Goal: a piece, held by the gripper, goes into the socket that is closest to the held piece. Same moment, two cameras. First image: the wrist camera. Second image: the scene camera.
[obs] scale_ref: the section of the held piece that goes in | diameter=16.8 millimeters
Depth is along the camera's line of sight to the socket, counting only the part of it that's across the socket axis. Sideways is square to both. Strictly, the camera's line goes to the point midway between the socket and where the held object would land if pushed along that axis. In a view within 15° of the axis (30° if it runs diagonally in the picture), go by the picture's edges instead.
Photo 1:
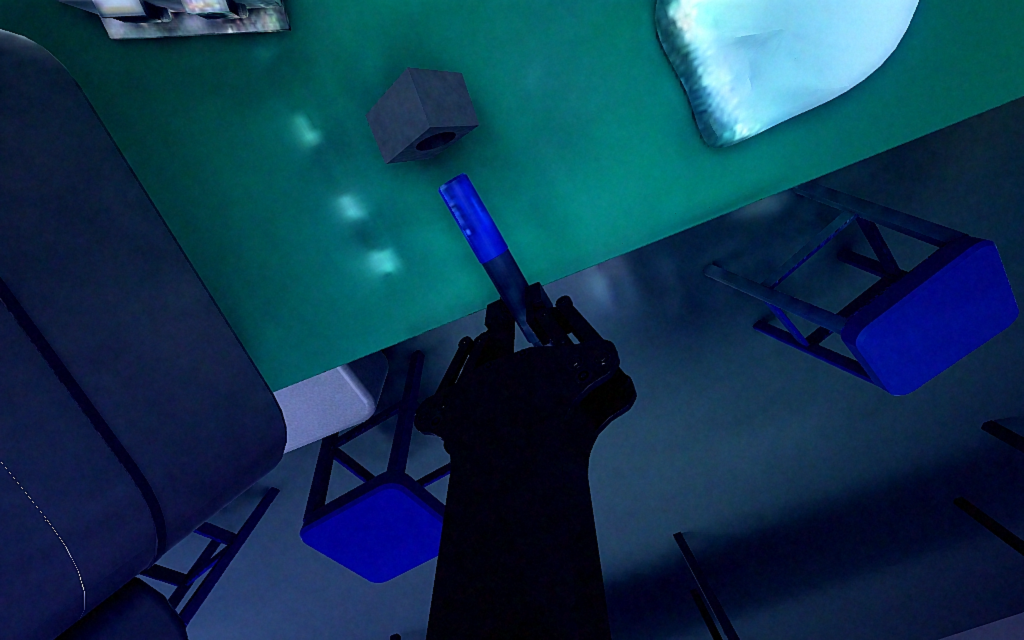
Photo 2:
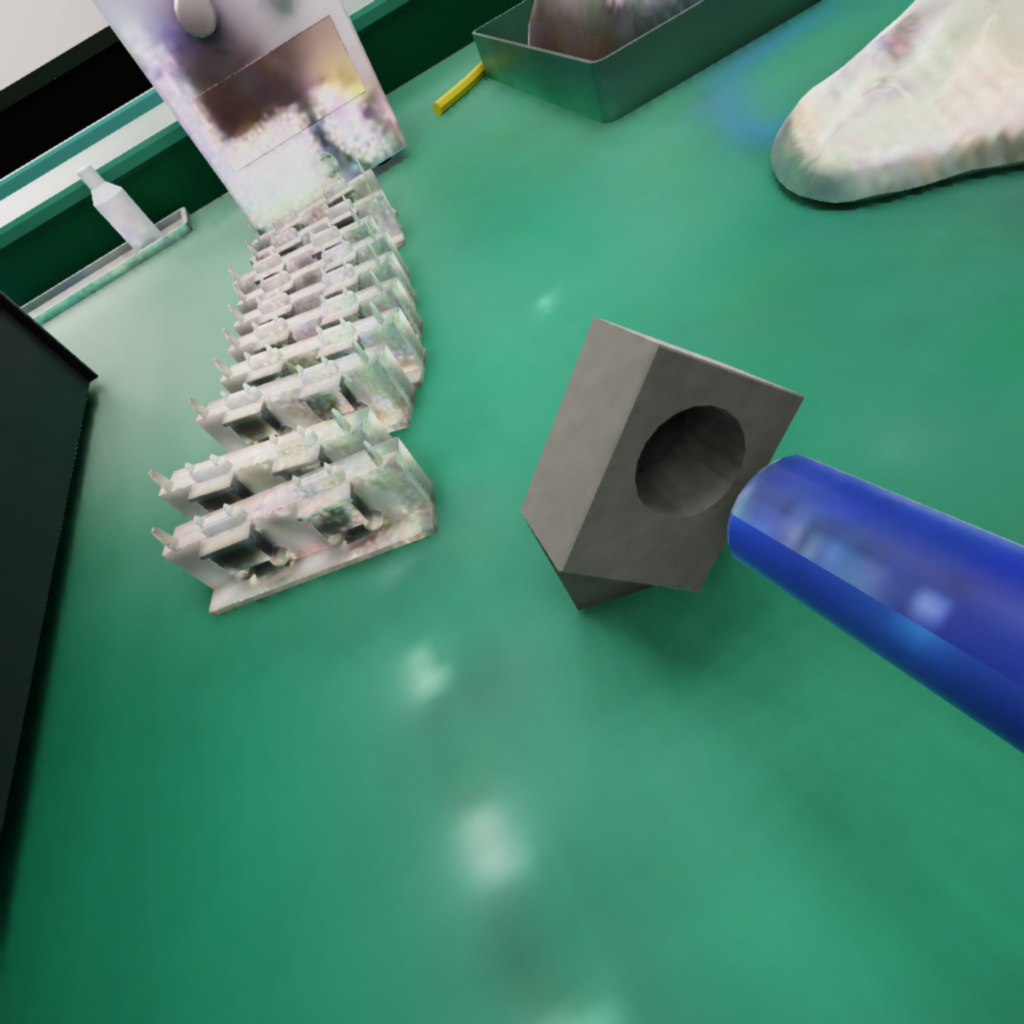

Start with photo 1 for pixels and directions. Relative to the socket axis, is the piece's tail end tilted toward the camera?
No
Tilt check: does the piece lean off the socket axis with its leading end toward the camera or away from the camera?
Toward
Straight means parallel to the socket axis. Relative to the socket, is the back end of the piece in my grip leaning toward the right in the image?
Yes
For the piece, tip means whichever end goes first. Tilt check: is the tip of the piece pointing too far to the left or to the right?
left
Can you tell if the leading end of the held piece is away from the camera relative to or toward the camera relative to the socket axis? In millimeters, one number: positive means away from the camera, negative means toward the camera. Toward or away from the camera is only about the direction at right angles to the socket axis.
-2
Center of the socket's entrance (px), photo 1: (435, 141)
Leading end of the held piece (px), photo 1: (451, 180)
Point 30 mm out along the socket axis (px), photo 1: (458, 202)
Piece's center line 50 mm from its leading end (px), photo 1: (501, 267)
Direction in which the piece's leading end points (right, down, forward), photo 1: [-0.49, -0.81, -0.33]
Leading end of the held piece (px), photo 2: (766, 507)
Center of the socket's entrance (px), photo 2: (691, 464)
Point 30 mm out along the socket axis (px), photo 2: (823, 559)
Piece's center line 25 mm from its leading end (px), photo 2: (961, 612)
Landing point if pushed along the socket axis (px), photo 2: (690, 454)
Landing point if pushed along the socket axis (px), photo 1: (436, 140)
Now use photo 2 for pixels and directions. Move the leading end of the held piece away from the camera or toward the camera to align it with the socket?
Away
